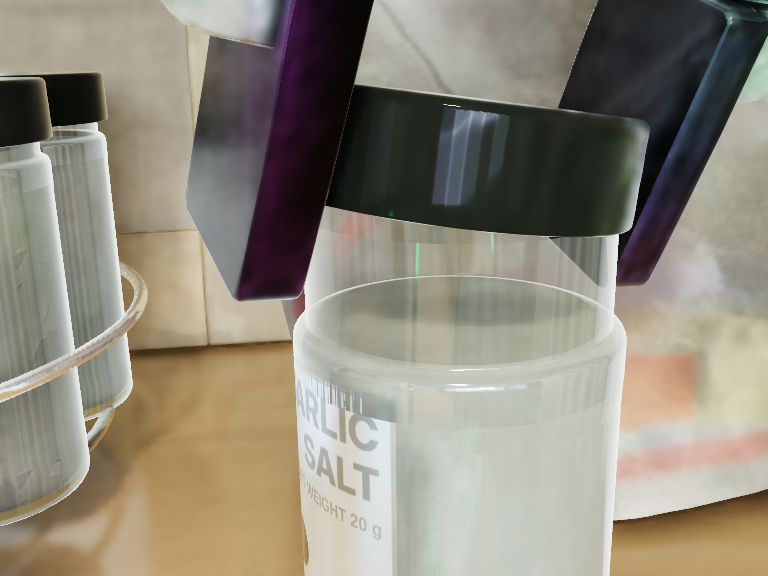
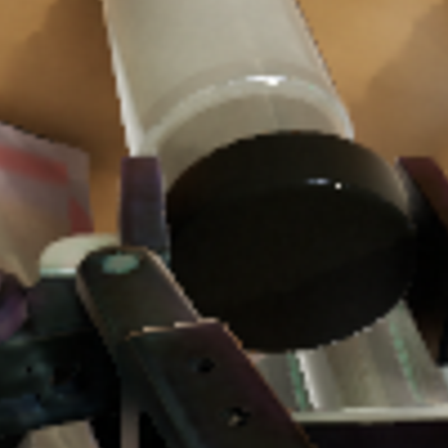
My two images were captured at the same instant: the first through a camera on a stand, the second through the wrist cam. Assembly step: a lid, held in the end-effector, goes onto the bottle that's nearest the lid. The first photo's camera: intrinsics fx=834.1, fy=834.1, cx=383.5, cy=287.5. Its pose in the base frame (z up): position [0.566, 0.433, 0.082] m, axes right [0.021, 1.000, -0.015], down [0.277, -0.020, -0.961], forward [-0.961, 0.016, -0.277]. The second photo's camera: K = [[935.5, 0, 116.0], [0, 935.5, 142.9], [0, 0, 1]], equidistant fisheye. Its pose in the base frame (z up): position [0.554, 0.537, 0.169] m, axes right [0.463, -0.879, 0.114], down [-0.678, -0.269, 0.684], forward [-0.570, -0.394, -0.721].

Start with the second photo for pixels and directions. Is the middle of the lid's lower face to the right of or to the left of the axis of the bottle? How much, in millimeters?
Right, 3.2 mm
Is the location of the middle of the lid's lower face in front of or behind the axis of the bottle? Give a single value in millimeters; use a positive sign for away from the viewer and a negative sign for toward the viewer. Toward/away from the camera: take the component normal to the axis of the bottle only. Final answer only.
-0.2
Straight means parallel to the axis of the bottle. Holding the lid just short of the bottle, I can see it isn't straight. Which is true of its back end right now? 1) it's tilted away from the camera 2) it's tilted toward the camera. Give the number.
2
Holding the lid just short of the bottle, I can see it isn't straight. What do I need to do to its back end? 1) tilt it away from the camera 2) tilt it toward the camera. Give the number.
1
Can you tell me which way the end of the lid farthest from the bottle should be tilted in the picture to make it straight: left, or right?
Right
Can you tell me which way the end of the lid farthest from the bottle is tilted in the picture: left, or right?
Left
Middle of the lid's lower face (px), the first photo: [443, 198]
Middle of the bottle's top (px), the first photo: [457, 313]
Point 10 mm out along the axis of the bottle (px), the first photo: [457, 239]
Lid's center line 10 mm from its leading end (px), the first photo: [454, 116]
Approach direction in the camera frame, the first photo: [0.02, 0.96, 0.28]
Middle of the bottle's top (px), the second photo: [247, 169]
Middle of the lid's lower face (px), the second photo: [282, 225]
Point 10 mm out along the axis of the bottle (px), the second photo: [259, 208]
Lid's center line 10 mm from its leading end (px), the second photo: [288, 268]
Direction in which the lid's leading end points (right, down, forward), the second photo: [0.03, -0.67, 0.75]
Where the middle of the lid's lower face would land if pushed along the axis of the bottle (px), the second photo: [263, 163]
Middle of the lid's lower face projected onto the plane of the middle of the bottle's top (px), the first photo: [442, 319]
